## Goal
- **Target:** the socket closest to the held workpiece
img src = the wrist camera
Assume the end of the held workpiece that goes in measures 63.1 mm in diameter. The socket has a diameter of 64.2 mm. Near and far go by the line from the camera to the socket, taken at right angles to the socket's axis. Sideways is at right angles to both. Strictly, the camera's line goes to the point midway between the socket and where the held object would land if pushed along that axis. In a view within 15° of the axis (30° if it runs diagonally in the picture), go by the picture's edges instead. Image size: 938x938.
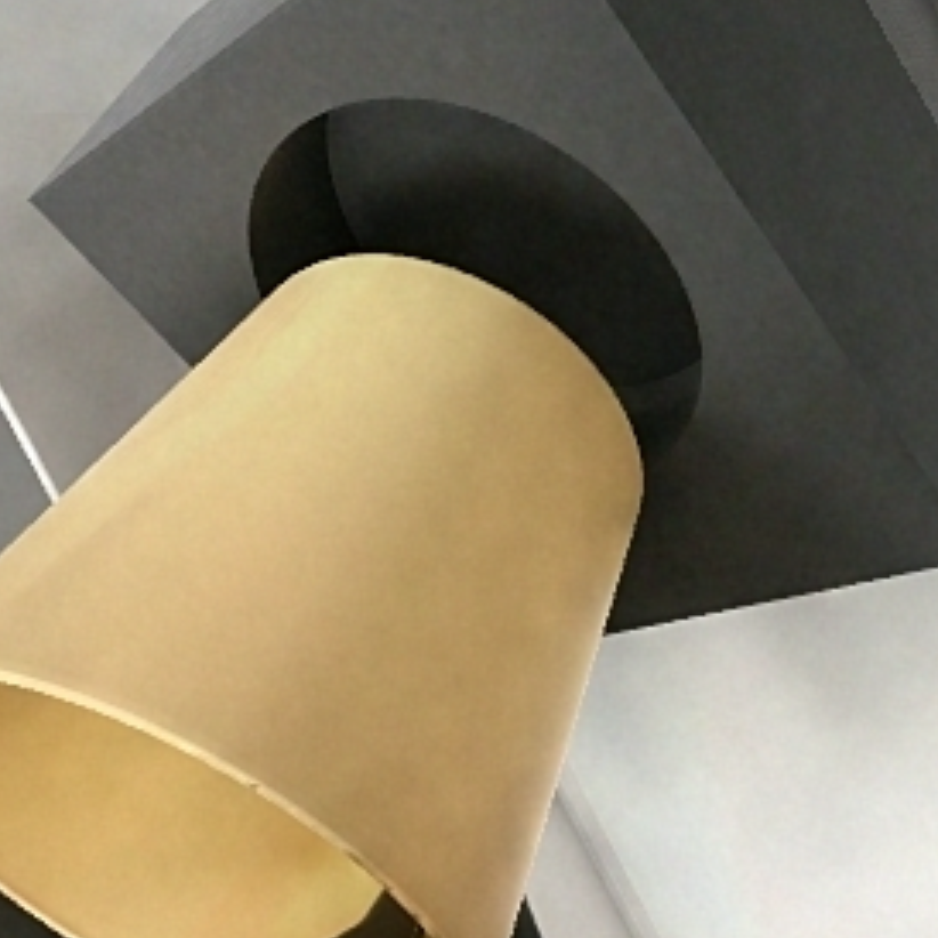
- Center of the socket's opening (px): (467, 321)
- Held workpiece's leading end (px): (447, 424)
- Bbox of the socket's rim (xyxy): [249, 97, 701, 498]
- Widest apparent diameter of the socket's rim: 500 px
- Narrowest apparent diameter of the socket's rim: 341 px
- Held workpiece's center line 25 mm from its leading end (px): (367, 557)
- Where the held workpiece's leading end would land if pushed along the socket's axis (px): (467, 391)
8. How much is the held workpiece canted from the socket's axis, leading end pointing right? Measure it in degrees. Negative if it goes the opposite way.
0.6
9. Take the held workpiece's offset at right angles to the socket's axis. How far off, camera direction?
12 mm too far from the camera.
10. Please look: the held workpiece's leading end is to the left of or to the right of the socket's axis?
Right
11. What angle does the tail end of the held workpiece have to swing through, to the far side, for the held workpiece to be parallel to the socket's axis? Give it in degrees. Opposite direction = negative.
0.0
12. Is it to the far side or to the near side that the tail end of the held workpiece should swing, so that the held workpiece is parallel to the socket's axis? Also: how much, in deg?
0.0°
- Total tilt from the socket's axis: 0.6°
